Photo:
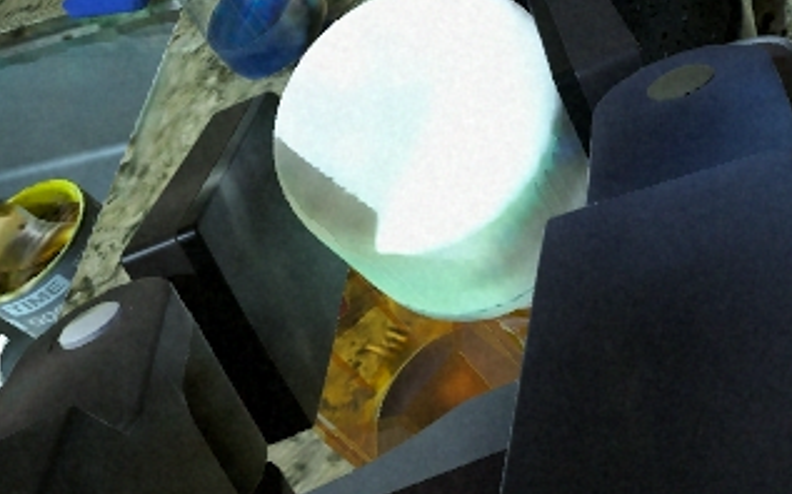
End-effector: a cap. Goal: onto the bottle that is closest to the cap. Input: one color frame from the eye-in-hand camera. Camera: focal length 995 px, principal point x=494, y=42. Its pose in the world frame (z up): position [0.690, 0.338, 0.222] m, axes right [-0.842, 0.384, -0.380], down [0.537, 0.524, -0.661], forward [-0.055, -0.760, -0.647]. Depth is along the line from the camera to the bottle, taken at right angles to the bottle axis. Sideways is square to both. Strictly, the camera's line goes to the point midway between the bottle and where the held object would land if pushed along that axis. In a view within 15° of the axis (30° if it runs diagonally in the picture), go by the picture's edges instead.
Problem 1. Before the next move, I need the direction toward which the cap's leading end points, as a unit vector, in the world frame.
[0.03, -0.31, -0.95]
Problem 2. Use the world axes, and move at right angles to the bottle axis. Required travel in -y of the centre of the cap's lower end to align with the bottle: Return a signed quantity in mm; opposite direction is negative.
-2
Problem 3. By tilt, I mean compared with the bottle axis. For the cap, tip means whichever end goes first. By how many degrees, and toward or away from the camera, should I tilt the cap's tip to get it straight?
18 degrees, toward the camera.
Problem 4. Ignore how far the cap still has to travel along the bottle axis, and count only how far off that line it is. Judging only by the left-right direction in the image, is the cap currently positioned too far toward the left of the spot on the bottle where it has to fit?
No
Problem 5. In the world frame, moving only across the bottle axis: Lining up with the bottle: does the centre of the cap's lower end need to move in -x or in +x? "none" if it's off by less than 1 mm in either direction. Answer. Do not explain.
+x
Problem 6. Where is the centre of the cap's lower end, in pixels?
x=475, y=191
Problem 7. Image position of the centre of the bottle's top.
x=371, y=336
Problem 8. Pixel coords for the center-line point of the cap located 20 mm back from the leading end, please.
x=429, y=122
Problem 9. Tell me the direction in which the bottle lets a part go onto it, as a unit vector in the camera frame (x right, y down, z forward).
[0.38, 0.66, 0.65]
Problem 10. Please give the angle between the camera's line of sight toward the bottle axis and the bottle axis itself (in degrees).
41°
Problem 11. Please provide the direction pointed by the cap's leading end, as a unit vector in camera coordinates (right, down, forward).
[0.22, 0.48, 0.85]
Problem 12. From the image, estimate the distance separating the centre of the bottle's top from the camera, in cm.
13.0 cm
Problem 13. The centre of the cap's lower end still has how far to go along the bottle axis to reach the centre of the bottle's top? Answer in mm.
10 mm
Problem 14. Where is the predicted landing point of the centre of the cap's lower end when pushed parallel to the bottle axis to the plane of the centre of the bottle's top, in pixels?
x=506, y=236
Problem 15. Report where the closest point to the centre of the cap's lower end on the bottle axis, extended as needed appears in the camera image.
x=332, y=296
